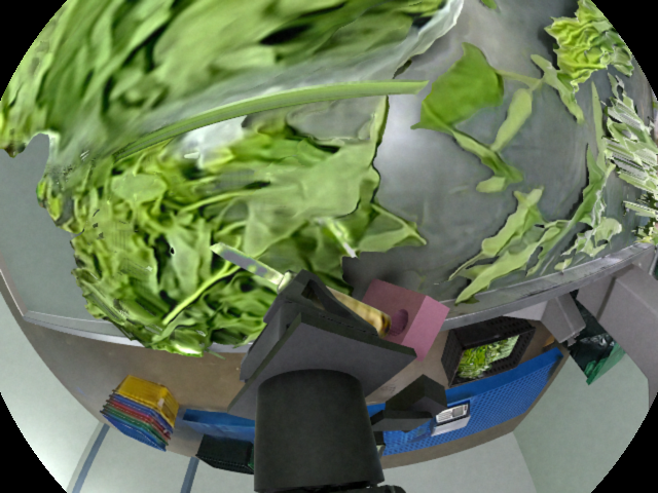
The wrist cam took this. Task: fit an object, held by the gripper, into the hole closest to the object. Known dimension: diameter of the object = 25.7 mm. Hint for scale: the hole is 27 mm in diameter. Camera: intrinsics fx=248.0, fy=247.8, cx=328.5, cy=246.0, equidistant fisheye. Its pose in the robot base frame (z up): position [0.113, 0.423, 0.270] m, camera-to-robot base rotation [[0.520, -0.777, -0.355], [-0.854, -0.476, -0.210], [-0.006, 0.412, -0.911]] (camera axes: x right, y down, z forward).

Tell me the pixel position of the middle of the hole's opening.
[398, 322]
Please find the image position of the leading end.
[384, 328]
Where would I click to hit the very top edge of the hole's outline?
[404, 309]
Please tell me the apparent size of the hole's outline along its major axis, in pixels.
29
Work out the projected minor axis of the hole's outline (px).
16
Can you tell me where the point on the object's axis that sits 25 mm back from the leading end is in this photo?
[362, 318]
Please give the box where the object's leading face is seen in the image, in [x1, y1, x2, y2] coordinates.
[376, 316, 392, 340]
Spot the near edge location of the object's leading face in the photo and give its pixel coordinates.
[390, 331]
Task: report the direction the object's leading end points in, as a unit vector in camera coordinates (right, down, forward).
[0.87, 0.46, 0.19]
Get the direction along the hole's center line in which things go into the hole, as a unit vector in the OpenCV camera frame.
[0.85, 0.48, 0.21]
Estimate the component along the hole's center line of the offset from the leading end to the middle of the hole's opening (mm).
8.4
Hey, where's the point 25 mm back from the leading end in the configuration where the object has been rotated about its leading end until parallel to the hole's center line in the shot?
[362, 318]
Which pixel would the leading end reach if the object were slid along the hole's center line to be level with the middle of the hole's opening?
[391, 331]
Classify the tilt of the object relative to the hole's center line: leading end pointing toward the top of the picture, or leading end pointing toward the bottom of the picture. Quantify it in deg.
1 deg up
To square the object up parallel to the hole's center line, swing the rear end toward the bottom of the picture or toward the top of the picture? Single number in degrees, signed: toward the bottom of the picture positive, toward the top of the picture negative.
-1
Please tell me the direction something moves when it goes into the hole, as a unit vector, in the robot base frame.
[0.00, -1.00, 0.00]
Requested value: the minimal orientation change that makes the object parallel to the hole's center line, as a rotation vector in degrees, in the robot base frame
[1, 0, -1]
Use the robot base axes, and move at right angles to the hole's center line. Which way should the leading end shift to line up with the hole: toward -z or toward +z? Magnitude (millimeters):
1.4 mm -z
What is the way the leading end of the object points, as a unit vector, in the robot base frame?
[0.02, -1.00, 0.02]
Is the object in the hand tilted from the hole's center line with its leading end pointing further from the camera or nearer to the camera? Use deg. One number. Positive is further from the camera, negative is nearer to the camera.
-1
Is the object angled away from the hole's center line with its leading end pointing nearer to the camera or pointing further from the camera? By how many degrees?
1 deg nearer
